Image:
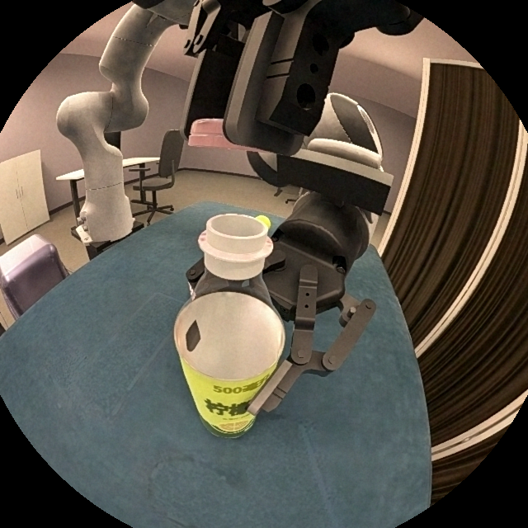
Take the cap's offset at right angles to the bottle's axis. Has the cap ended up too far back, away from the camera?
No
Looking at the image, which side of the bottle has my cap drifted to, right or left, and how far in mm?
Left, 4.9 mm
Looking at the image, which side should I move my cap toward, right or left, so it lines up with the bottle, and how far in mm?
Right, 4.9 mm
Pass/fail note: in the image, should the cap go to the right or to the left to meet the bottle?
To the right
